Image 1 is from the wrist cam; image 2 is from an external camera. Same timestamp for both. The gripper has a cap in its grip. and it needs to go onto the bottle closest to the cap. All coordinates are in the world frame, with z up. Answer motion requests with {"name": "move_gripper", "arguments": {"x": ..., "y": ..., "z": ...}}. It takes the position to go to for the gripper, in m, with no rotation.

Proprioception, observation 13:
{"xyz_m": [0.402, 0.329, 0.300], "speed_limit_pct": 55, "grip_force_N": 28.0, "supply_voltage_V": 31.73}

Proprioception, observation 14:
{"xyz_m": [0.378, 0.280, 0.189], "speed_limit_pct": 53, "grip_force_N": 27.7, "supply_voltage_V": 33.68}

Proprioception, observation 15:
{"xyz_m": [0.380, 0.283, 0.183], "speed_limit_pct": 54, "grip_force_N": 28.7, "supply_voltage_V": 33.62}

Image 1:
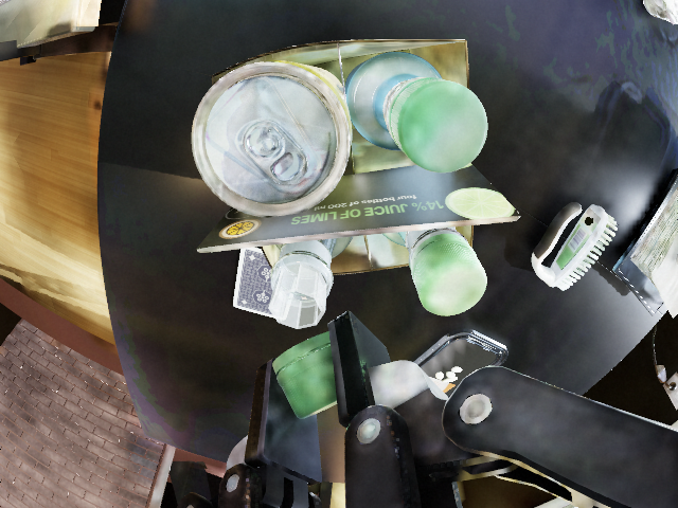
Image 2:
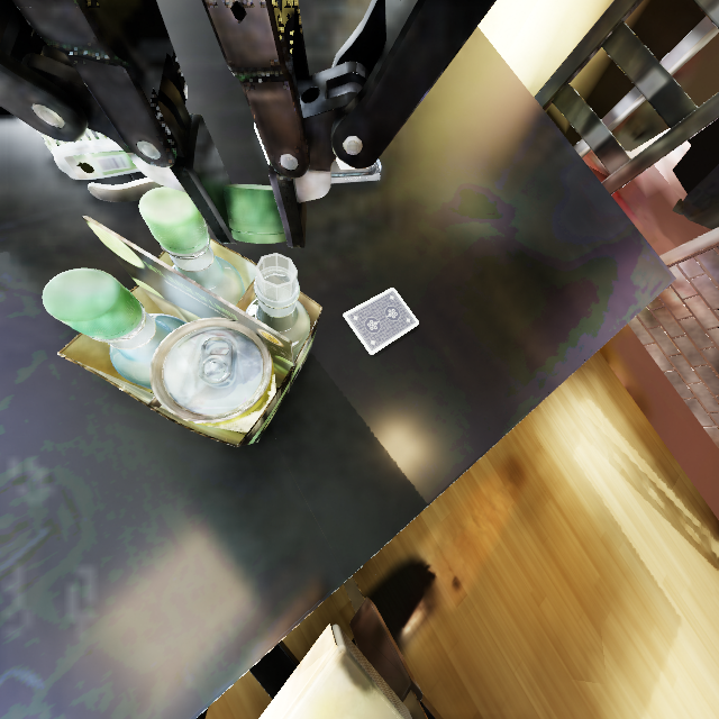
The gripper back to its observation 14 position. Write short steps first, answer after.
Now at [0.380, 0.283, 0.183]
Move by [-0.002, -0.003, 0.006]
x: 0.380 - 0.002 = 0.378
y: 0.283 - 0.003 = 0.280
z: 0.183 + 0.006 = 0.189
So: {"name": "move_gripper", "arguments": {"x": 0.378, "y": 0.280, "z": 0.189}}
